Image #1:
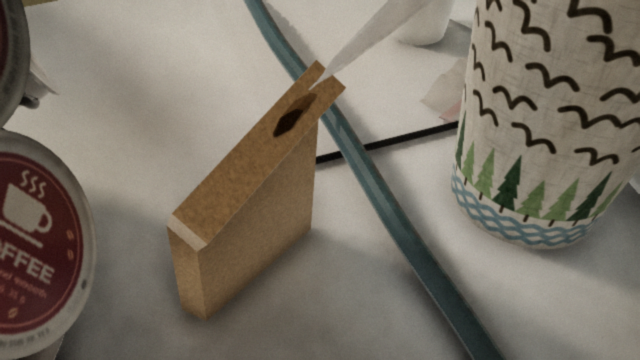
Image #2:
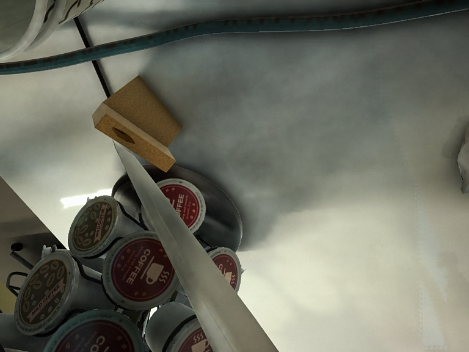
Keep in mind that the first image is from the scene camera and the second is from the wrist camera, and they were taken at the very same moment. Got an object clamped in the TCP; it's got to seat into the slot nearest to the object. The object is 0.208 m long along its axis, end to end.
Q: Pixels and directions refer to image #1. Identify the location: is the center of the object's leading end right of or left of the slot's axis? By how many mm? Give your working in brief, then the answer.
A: Leading end at (330, 67), slot at (294, 113)
Gap along the axis ≈ 24.6 mm
Pushed straight in, it lands at (300, 102)
Its miss has a component of 6.0 px right
Scale that way ≈ 3.61 px/mm
Offset = 6.0 / 3.61 = 1.7 mm
Answer: Right, 1.7 mm
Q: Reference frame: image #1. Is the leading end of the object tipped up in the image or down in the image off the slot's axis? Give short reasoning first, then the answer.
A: Leading end at (330, 67)
20 mm back along its center line: (369, 33)
If it were straight, that would be at (364, 27)
The difference has a component of 4.3 px down in the image
At about 4.77 px/mm, that's 4.3 / 4.77 = 0.9 mm
Its tail end leans asin(0.9 / 20) = 3° that way, so its leading end points up in the image
Answer: Up
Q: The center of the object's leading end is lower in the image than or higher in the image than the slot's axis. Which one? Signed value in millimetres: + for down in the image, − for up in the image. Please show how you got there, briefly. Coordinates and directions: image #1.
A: Leading end at (330, 67), slot at (294, 113)
Gap along the axis ≈ 24.6 mm
Pushed straight in, it lands at (300, 102)
Its miss has a component of 12.1 px up in the image
Scale that way ≈ 3.55 px/mm
Offset = 12.1 / 3.55 = 3.4 mm
Answer: -3.4
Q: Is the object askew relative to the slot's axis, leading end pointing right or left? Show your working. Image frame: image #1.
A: Leading end at (330, 67)
20 mm back along its center line: (369, 33)
If it were straight, that would be at (364, 27)
The difference has a component of 5.1 px right
At about 4.82 px/mm, that's 5.1 / 4.82 = 1.1 mm
Its tail end leans asin(1.1 / 20) = 3° that way, so its leading end points left
Answer: Left
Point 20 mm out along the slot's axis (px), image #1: (317, 87)
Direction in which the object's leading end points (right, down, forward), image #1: [-0.36, 0.14, 0.92]
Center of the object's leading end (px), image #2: (123, 149)
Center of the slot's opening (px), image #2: (123, 136)
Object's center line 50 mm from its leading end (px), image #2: (144, 186)
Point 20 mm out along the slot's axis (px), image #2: (128, 148)
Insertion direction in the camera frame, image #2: [-0.43, -0.46, 0.78]
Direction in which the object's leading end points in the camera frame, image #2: [-0.47, -0.41, 0.78]
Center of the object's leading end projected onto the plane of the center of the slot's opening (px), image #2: (117, 134)
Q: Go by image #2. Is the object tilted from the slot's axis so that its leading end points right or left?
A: Left
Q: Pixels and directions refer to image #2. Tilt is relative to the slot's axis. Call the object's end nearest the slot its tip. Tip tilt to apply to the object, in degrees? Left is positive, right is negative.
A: -3°
